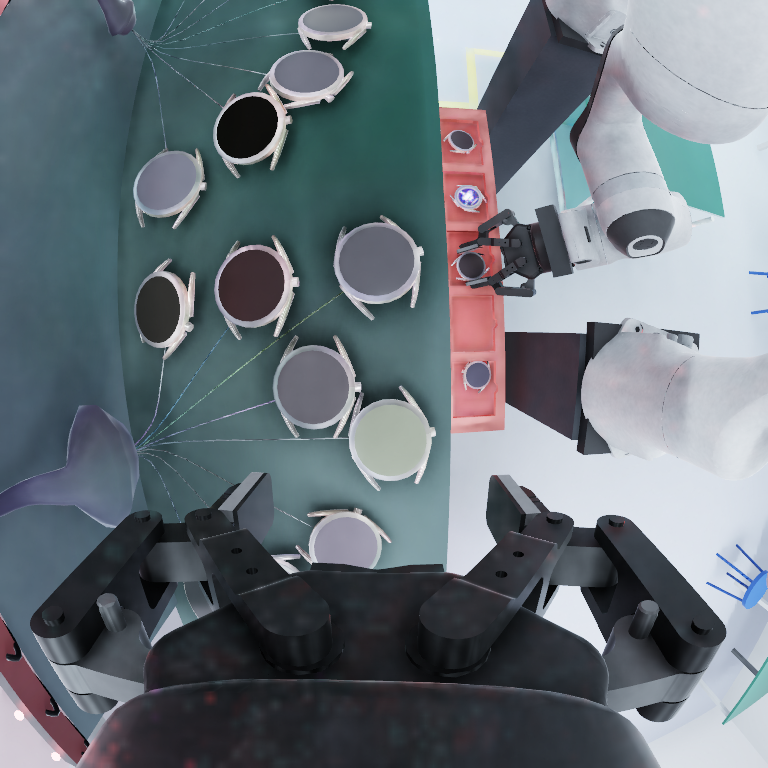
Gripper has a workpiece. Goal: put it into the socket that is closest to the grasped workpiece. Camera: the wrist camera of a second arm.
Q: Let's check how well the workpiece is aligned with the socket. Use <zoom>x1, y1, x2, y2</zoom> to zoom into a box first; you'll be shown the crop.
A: <zoom>380, 200, 500, 320</zoom>
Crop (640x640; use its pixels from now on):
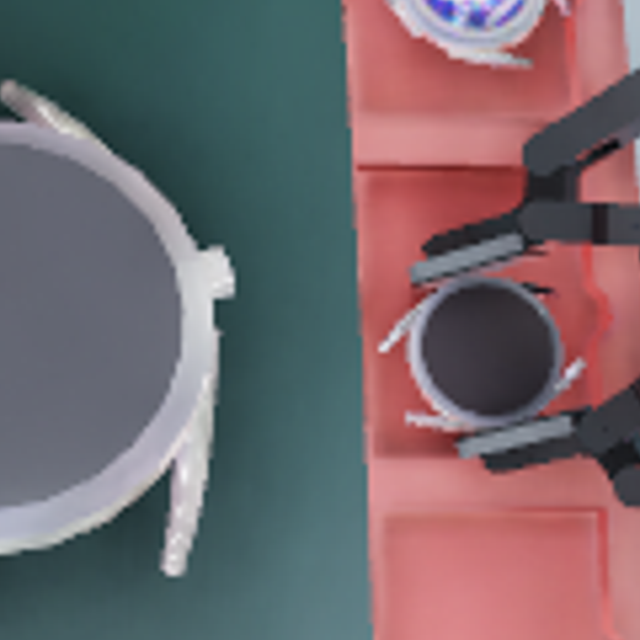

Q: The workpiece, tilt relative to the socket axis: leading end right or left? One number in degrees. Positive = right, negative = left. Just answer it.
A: 3

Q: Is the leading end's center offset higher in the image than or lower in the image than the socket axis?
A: lower

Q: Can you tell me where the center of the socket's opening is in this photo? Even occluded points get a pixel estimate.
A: x=481, y=308

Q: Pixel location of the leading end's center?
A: x=481, y=357

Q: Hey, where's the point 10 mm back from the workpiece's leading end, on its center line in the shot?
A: x=487, y=350

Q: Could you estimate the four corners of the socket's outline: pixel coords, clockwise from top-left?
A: x=340, y=161, x=599, y=168, x=617, y=459, x=355, y=458

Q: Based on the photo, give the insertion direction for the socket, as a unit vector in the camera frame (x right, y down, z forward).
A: [-0.02, -0.13, 0.99]

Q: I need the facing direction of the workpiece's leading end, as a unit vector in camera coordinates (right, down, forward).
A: [0.03, -0.10, 0.99]

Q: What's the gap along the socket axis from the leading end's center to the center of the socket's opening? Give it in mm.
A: Hard to tell at this size: about 0 to 31 mm. A closer look would help.

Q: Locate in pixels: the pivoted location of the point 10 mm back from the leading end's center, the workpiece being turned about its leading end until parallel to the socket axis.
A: x=489, y=351

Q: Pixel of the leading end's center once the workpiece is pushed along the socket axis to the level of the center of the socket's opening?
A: x=478, y=358

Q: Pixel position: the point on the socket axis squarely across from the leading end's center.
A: x=484, y=307
